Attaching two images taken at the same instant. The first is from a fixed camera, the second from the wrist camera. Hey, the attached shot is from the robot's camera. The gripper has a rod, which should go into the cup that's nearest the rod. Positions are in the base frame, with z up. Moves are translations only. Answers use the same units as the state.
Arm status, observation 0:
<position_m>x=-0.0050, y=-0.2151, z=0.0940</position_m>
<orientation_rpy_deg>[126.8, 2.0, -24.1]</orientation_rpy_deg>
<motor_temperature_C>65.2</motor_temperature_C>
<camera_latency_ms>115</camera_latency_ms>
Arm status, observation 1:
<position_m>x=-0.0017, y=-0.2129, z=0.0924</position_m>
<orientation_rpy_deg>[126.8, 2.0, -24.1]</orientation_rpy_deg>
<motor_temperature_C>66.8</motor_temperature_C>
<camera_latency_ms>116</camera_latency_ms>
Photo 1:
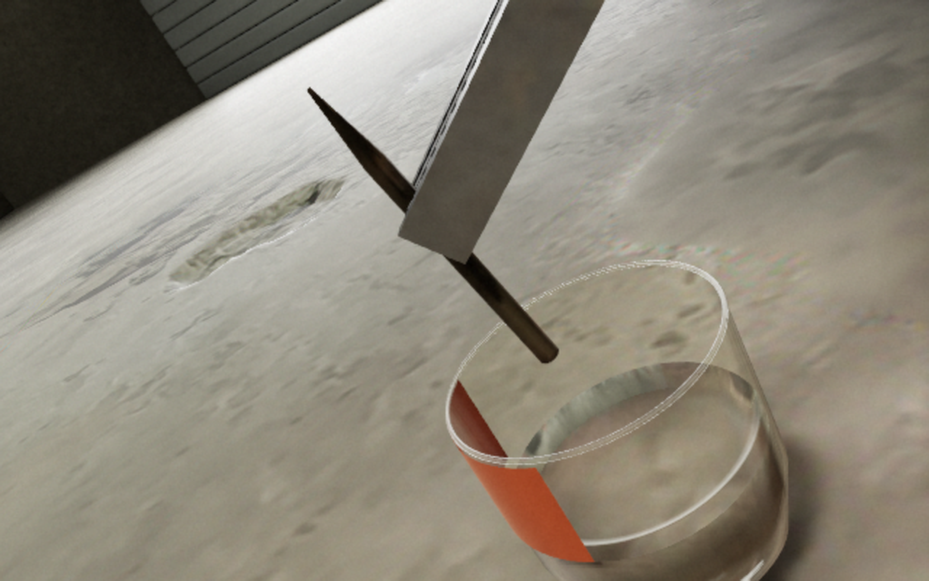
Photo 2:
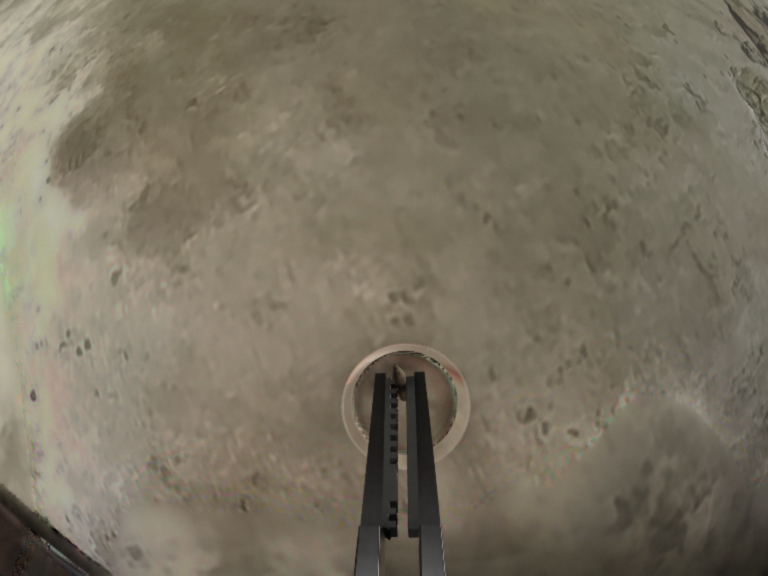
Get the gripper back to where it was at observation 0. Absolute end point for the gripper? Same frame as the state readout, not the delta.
x=-0.0050, y=-0.2151, z=0.0940

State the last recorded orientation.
[126.8, 2.0, -24.1]

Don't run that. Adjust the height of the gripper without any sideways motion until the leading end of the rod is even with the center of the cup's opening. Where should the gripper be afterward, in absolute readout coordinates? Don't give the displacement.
x=-0.0017, y=-0.2129, z=0.0910
